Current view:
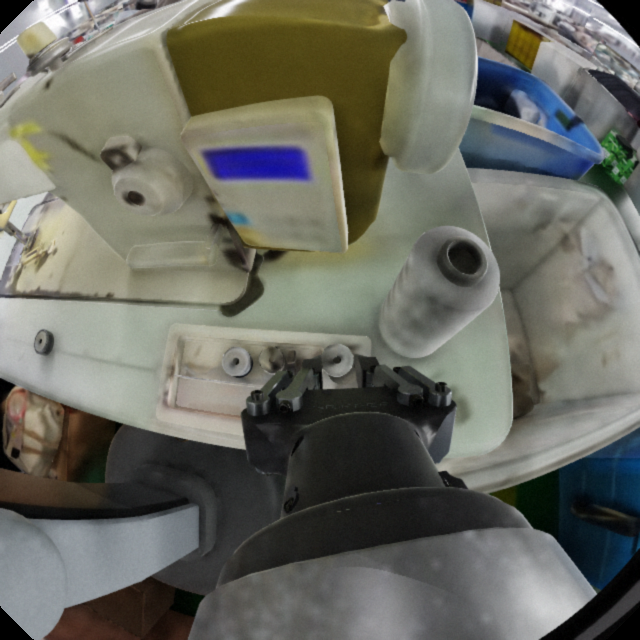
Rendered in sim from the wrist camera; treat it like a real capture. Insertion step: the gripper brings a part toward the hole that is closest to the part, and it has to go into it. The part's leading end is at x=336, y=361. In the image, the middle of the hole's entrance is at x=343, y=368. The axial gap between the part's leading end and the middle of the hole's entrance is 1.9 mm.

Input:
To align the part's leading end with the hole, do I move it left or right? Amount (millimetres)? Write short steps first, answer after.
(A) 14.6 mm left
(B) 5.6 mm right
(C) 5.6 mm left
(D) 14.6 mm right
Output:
Lower end at x=336, y=361, hole at x=343, y=368
Gap along the axis ≈ 1.9 mm
Pushed straight in, it lands at x=336, y=361
Its miss has a component of 6.8 px left
Scale that way ≈ 1.22 px/mm
Offset = 6.8 / 1.22 = 5.6 mm
Answer: B

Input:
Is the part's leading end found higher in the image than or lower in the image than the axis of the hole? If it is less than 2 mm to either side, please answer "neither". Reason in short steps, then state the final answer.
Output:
Lower end at x=336, y=361, hole at x=343, y=368
Gap along the axis ≈ 1.9 mm
Pushed straight in, it lands at x=336, y=361
Its miss has a component of 6.6 px up in the image
Scale that way ≈ 1.2 px/mm
Offset = 6.6 / 1.2 = 5.5 mm
Answer: higher
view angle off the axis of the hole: 10°
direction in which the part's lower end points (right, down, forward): [0.01, 0.23, 0.97]
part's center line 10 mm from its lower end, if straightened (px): x=336, y=358
